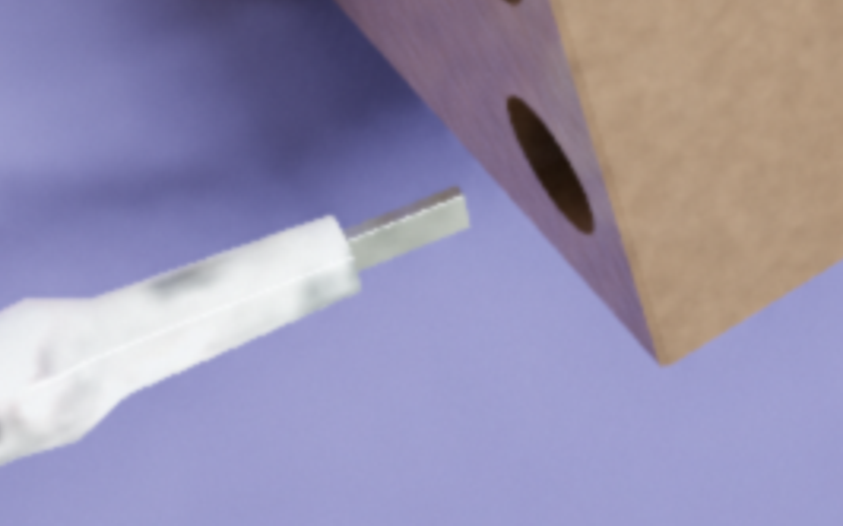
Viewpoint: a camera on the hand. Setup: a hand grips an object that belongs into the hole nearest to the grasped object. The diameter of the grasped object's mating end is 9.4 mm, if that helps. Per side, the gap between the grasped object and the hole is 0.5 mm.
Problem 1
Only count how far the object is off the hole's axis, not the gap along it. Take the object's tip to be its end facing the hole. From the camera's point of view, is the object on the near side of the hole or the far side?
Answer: The far side.
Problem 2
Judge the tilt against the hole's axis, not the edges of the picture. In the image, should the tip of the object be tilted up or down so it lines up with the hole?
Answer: up
